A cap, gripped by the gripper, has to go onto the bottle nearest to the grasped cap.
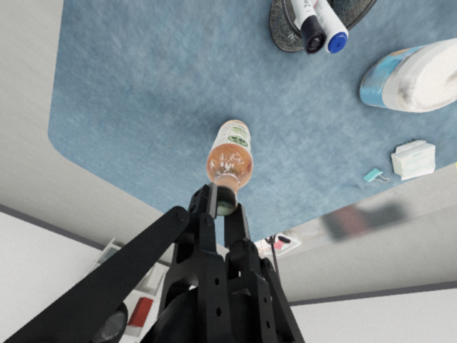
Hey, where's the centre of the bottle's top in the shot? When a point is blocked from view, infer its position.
(226,190)
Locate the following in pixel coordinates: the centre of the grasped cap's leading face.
(222,195)
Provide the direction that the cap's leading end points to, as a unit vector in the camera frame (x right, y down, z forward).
[0.01, -0.59, 0.80]
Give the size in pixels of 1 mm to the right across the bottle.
0.9
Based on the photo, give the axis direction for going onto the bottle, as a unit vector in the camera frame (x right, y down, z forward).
[0.09, -0.57, 0.82]
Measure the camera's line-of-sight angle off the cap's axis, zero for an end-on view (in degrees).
47
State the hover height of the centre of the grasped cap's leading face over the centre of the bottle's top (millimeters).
11.5
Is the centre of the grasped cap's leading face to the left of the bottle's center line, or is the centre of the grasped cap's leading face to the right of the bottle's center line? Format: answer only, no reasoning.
left
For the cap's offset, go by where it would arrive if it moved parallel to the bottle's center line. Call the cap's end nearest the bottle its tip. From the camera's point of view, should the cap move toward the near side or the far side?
Toward the far side.
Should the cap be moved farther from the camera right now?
Yes
